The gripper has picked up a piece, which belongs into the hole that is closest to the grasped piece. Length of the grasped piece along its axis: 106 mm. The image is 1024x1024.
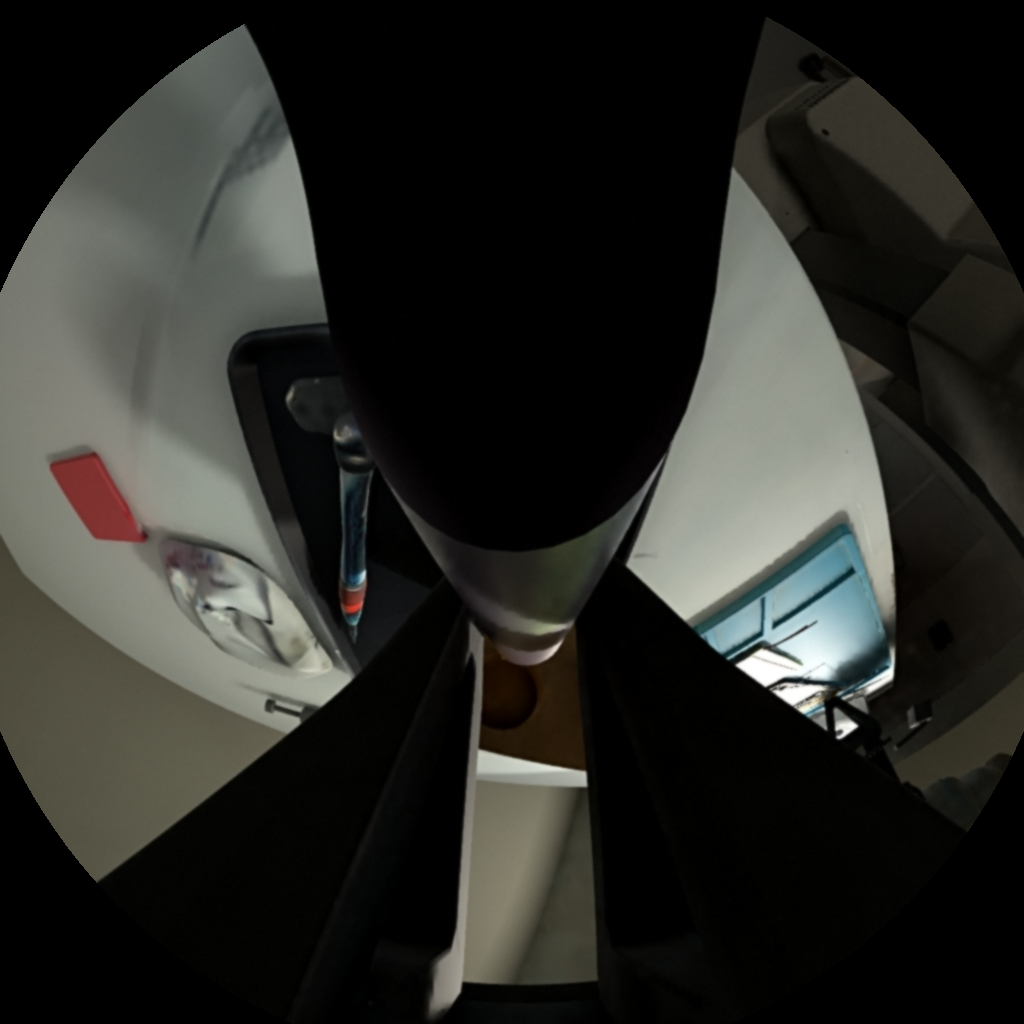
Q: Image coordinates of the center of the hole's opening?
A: (503,689)

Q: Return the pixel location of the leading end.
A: (526,628)

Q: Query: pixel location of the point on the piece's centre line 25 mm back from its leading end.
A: (526,603)

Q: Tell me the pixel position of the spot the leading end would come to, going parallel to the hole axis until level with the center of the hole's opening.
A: (520,642)

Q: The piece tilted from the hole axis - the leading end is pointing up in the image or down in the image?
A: up

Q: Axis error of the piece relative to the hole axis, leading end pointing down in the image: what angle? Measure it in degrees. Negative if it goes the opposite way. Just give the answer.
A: -7

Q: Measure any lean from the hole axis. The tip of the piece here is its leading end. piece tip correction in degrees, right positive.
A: -7

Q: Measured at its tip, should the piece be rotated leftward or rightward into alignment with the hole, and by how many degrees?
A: Leftward, 7°

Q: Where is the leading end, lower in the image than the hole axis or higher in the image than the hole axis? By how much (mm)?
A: 12.9 mm higher

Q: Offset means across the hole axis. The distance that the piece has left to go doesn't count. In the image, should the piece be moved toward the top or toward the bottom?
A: Bottom

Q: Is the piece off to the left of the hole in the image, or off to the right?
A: It's off to the right.
